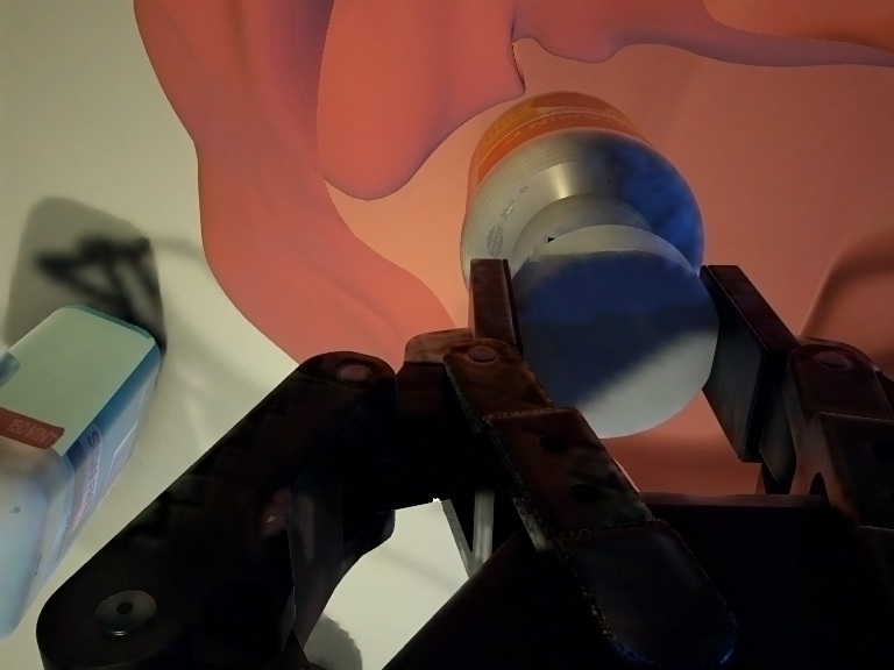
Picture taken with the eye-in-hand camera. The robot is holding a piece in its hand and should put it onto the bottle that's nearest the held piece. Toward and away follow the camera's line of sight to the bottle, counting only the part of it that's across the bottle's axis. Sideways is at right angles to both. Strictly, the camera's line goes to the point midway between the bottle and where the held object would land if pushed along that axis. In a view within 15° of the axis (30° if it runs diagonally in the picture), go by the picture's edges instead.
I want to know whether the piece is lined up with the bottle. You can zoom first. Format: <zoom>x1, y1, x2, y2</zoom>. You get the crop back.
<zoom>450, 100, 820, 470</zoom>
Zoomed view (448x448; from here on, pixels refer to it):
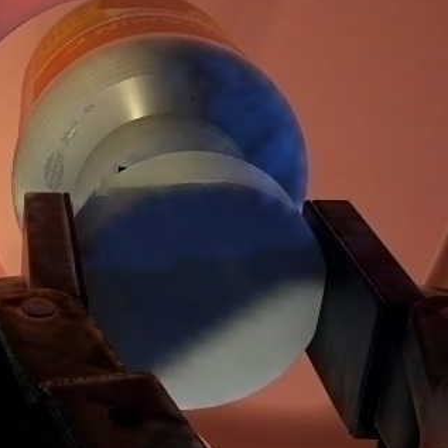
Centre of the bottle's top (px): (173, 231)
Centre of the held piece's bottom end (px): (182, 266)
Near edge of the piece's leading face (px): (146, 159)
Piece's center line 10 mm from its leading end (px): (193, 296)
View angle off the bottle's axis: 22°
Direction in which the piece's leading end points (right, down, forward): [-0.01, -0.47, 0.88]
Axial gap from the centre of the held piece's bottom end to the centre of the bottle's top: 11.0 mm
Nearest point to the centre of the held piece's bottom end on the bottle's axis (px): (181, 255)
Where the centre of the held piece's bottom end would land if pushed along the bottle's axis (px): (174, 241)
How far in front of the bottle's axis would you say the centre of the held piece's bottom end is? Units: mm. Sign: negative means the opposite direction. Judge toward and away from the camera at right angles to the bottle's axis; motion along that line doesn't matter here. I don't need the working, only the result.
-1.9
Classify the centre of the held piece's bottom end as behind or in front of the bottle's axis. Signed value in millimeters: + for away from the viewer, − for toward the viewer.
+1.9
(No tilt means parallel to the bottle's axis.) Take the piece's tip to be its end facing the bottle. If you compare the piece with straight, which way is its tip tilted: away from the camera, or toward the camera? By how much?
Toward the camera, 5 degrees
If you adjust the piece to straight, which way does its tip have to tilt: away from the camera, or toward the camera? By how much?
Away from the camera, 5 degrees
